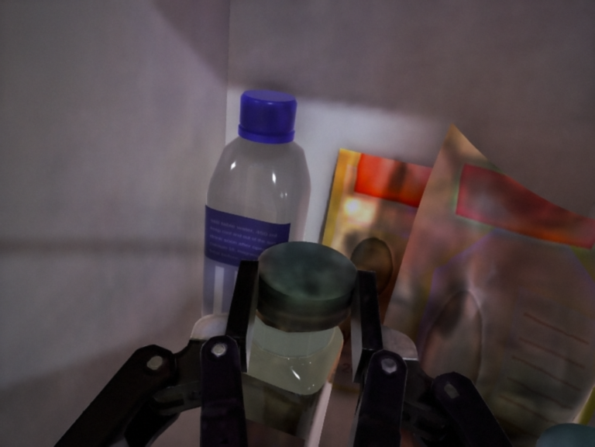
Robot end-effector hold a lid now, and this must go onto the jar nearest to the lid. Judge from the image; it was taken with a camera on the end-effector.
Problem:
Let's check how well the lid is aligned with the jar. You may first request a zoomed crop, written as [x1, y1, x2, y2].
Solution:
[190, 220, 380, 410]
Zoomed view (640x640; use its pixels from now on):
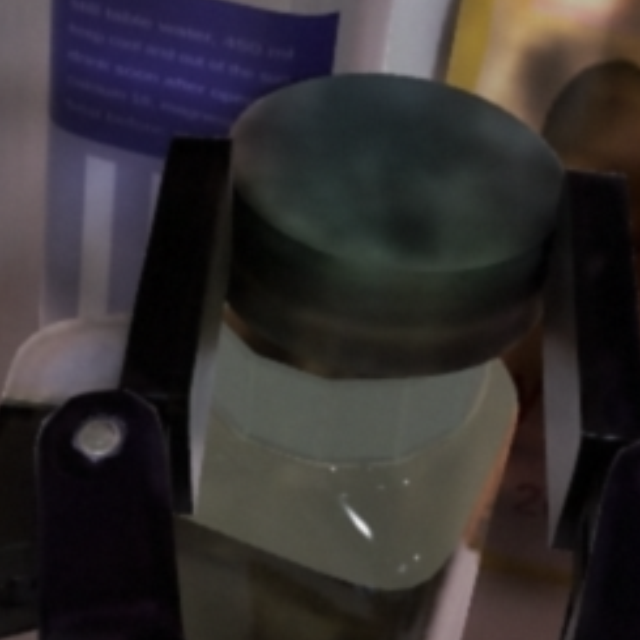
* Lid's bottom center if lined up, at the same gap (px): (348, 271)

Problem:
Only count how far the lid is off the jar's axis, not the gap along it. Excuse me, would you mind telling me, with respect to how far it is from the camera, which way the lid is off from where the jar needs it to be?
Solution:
Too far from the camera

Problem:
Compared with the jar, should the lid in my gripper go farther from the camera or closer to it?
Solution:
It should go closer to the camera.

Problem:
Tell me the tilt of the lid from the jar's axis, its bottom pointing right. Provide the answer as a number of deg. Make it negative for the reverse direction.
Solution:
-1.1
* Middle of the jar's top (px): (346, 284)
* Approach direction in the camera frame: [-0.11, 0.88, 0.46]
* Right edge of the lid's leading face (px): (550, 287)
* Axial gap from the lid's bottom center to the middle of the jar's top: 2 mm
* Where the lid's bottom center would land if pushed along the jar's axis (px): (377, 273)
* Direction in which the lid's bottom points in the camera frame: [-0.13, 0.88, 0.45]
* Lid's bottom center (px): (379, 260)
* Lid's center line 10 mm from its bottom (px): (389, 196)
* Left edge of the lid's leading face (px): (208, 233)
